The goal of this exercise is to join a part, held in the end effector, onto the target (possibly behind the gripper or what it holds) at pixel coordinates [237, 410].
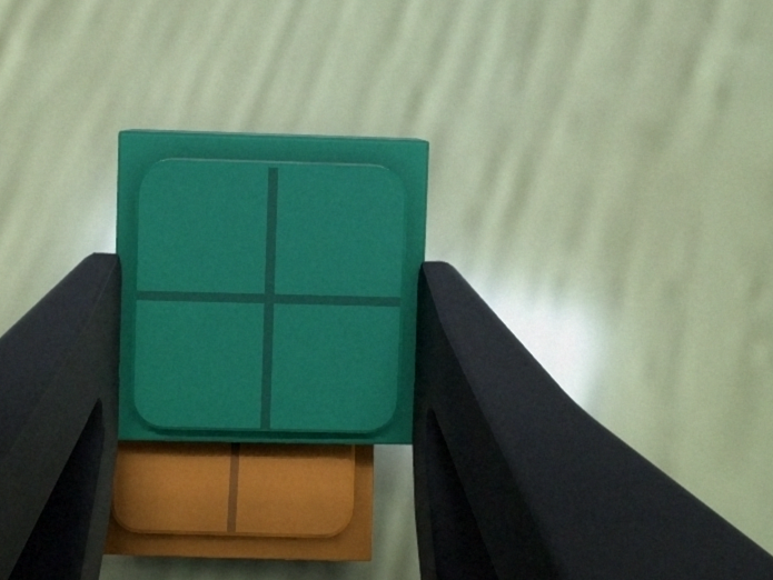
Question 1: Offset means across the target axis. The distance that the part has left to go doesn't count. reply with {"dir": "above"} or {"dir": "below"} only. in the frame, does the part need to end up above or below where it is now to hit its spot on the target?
{"dir": "below"}
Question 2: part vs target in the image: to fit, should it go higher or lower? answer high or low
low
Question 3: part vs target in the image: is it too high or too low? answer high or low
high
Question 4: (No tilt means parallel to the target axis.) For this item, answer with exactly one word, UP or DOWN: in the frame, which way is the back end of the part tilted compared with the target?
DOWN
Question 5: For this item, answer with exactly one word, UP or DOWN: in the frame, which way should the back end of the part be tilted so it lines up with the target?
UP
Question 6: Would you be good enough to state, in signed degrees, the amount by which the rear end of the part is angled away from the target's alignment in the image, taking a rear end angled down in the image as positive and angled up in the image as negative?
+18°
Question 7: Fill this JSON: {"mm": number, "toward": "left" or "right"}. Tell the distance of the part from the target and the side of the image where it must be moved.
{"mm": 3.5, "toward": "left"}
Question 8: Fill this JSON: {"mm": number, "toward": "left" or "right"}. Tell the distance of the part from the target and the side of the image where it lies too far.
{"mm": 3.5, "toward": "right"}
